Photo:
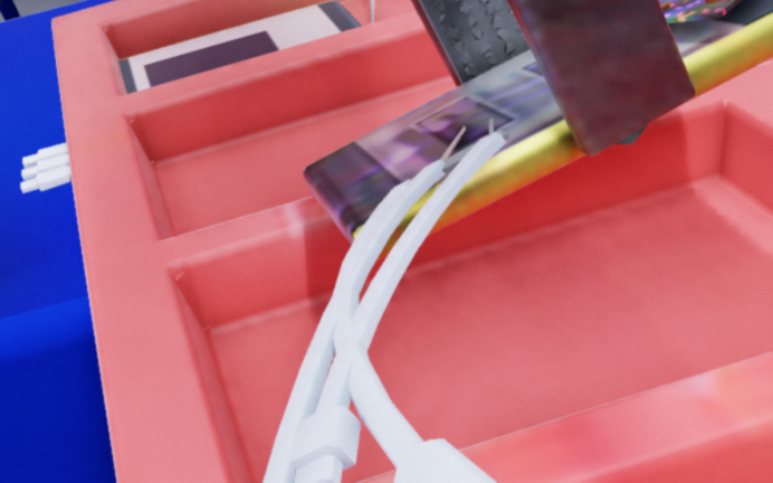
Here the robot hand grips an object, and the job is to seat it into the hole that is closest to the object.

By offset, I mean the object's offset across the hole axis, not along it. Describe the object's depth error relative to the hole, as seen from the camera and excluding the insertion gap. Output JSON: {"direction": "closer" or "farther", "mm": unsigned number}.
{"direction": "farther", "mm": 22.3}

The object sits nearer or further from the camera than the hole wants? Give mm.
Further, 22.3 mm.

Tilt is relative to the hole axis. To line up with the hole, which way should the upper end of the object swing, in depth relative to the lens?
Toward the lens

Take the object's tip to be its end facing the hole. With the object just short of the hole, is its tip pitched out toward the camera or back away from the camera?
Out toward the camera

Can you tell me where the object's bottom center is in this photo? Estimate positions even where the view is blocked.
(541, 125)

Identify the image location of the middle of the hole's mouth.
(530, 270)

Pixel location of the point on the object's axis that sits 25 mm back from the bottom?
(503, 35)

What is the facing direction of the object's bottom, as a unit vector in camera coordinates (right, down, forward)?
[0.45, 0.86, 0.23]

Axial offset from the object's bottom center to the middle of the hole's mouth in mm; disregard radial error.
26.8 mm

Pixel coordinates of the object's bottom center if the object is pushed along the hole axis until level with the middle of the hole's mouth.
(547, 215)

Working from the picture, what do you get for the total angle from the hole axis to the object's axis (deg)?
18°
